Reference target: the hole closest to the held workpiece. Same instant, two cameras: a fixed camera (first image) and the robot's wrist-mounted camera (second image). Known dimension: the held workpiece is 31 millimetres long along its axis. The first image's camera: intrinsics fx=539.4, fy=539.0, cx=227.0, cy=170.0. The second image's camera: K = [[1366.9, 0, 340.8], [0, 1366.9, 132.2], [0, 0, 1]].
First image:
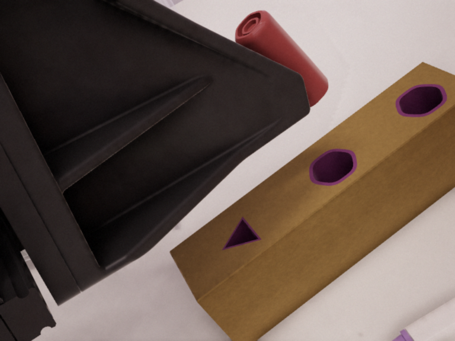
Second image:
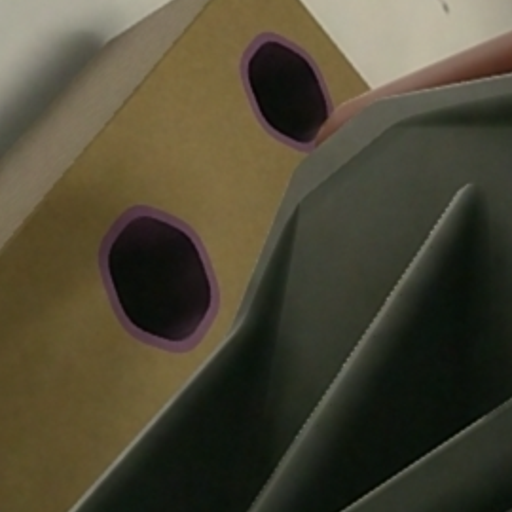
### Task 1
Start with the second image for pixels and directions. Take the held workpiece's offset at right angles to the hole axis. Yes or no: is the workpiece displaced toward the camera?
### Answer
No

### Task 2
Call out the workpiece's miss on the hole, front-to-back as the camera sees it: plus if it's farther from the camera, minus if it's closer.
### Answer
+4 mm

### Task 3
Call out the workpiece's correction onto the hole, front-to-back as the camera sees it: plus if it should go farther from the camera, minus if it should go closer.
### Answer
-4 mm

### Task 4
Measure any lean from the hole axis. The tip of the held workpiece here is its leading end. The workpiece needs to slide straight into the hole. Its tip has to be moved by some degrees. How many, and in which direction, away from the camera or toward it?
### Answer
14 degrees, toward the camera.

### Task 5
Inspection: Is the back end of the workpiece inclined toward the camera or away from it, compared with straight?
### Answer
The back end is inclined 14° toward the camera.

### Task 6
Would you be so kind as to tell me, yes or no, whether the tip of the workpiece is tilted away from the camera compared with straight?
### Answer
Yes

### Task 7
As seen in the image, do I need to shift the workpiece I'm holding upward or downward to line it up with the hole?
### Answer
downward

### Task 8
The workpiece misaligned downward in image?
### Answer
No

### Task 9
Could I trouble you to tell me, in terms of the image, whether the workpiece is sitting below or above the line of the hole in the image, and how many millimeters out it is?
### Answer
Above, 2 mm

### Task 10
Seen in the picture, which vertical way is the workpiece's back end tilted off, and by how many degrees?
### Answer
Down, 3°

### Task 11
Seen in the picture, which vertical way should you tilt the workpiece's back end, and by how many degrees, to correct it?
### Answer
Up, 3°
